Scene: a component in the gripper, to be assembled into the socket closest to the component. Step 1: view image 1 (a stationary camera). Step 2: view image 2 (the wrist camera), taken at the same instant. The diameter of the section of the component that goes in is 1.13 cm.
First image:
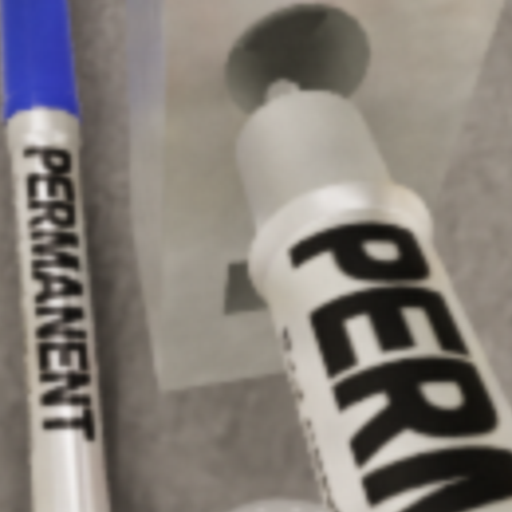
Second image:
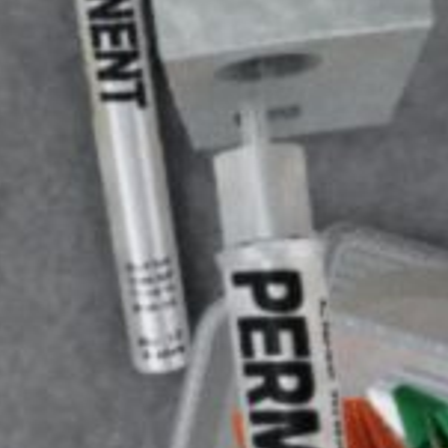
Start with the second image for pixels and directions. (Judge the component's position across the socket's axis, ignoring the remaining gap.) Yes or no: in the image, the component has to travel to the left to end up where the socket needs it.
No
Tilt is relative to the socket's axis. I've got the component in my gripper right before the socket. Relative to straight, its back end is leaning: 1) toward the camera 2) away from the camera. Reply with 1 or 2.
1
